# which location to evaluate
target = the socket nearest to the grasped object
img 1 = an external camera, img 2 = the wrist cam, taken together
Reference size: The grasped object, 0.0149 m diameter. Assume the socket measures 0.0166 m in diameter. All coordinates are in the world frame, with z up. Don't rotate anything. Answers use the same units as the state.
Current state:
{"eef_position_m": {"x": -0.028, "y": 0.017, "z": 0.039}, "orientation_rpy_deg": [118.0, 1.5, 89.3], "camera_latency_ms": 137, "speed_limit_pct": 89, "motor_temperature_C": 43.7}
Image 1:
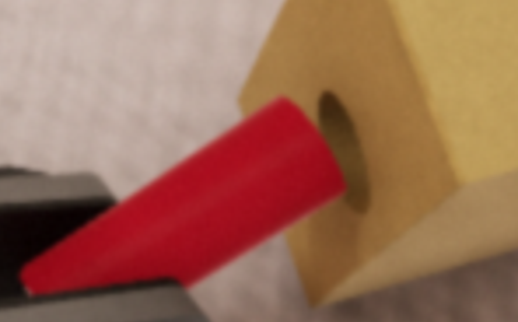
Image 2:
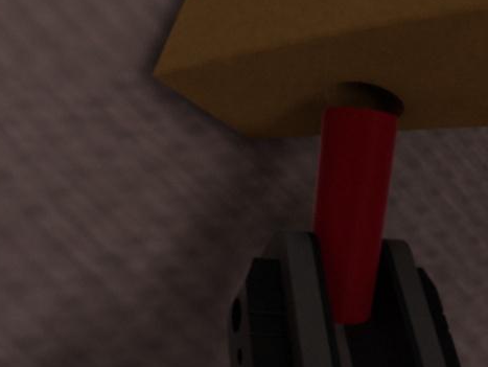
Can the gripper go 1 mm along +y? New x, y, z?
{"x": -0.028, "y": 0.018, "z": 0.039}
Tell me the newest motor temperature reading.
43.7 C
